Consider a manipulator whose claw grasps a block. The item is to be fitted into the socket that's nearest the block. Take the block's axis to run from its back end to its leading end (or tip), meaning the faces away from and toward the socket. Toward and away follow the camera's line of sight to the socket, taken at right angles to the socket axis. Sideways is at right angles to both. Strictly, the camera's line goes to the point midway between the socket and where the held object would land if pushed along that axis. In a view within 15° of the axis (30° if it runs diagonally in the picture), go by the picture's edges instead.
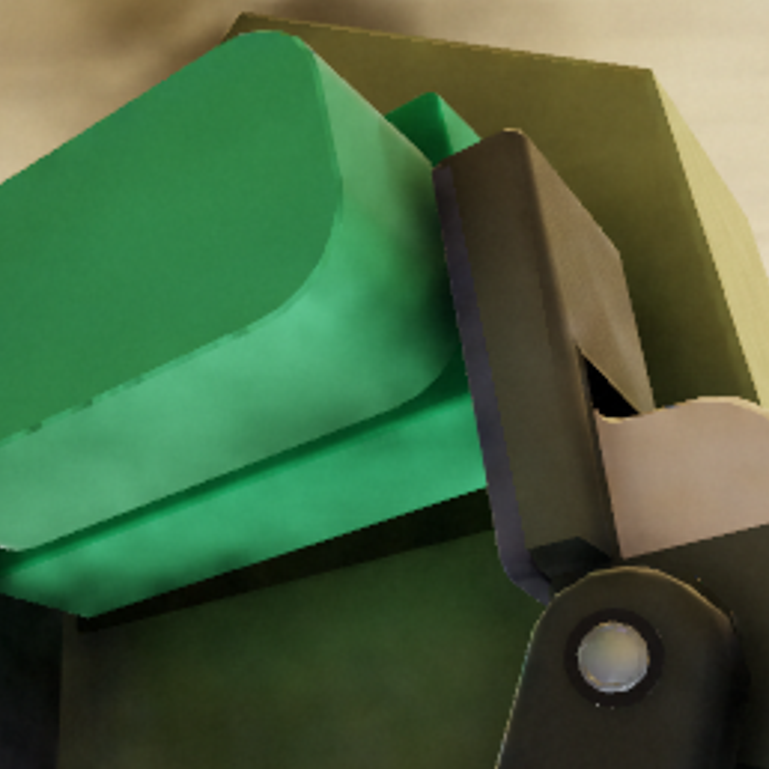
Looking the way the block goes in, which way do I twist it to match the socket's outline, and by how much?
Clockwise, 2°
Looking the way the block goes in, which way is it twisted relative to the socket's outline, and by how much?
Counterclockwise, 2°
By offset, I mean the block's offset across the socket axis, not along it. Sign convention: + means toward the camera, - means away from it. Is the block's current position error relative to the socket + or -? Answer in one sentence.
The error is +.
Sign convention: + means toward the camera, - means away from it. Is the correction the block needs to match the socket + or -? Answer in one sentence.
The correction is -.
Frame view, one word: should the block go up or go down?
down
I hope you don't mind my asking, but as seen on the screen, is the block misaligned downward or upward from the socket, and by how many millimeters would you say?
Upward, 2.8 mm
